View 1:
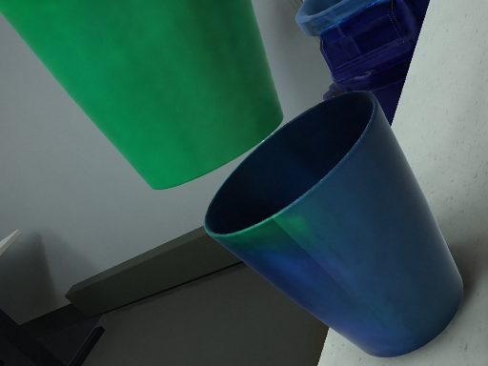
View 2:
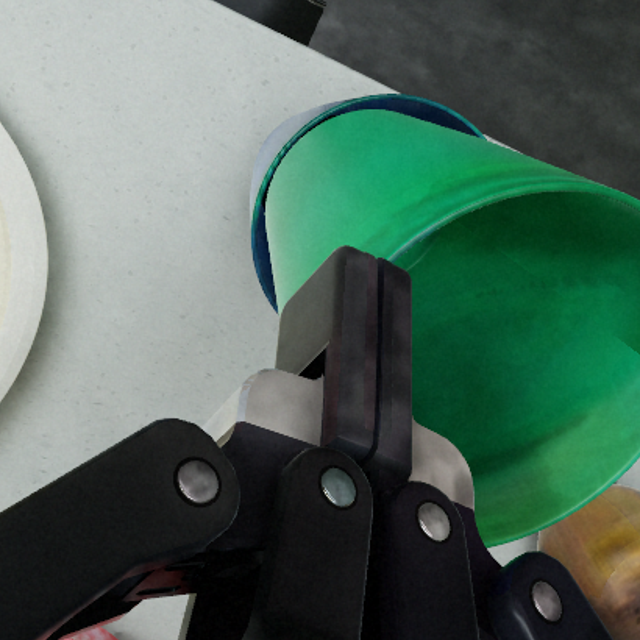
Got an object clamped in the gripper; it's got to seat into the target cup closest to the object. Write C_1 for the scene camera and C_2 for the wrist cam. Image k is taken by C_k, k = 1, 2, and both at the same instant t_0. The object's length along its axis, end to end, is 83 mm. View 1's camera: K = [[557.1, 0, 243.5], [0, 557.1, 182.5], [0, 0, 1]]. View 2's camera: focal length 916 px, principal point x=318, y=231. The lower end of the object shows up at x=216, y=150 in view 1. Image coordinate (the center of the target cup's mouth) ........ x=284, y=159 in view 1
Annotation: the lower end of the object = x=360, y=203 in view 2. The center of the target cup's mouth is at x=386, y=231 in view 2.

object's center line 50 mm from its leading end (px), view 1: x=142, y=14
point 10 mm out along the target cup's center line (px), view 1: x=268, y=139
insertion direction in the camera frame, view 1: [0.62, 0.72, 0.30]
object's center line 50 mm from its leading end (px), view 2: x=440, y=297
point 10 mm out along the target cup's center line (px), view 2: x=397, y=240
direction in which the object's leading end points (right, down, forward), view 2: [-0.30, -0.42, 0.86]
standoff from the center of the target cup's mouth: 21.7 mm
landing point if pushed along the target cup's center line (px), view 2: x=339, y=187
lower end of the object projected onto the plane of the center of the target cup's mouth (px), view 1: x=256, y=196
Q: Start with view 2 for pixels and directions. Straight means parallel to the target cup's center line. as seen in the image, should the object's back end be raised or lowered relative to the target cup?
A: it should be raised.
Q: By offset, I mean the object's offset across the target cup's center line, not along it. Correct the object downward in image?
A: Yes
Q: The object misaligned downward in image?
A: No
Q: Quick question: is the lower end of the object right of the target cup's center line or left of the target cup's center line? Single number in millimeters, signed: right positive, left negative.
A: -14.1
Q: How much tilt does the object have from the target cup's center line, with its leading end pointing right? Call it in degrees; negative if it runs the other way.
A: -4
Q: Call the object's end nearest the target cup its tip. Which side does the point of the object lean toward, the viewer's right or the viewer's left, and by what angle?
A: The viewer's left, 4°
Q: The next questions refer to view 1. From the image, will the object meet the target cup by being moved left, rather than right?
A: No
